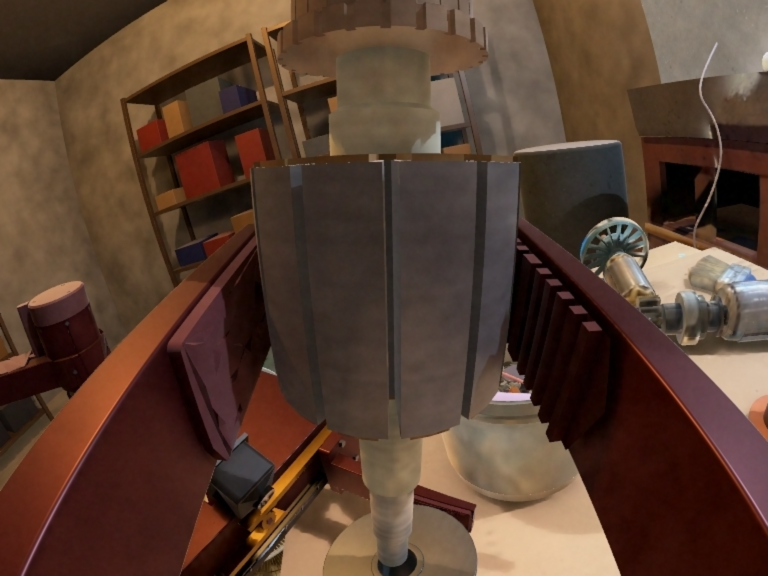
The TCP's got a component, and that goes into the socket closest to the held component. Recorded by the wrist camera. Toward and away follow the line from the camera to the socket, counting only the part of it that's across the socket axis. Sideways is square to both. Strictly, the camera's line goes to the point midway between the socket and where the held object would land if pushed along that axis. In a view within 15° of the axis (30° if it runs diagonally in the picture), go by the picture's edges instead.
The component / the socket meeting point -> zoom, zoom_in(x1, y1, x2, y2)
zoom_in(340, 476, 440, 576)
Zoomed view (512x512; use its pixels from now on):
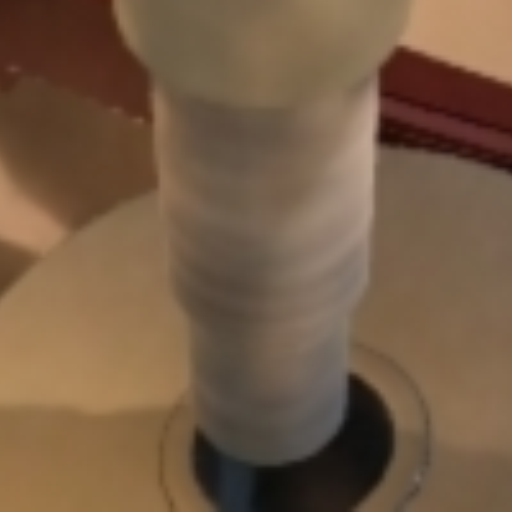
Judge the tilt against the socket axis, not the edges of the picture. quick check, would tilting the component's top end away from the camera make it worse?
no
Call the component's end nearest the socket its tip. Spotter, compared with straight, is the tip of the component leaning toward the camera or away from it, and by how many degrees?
Away from the camera, 4°
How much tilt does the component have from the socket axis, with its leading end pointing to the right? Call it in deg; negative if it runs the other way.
-11
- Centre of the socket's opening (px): (292, 444)
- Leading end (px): (269, 409)
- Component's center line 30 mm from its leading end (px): (266, 163)
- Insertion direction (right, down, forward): [0.23, 0.91, 0.34]
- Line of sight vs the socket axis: 30 deg
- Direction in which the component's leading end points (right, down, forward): [0.02, 0.94, 0.35]
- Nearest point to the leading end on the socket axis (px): (274, 408)
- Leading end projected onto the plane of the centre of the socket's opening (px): (288, 445)
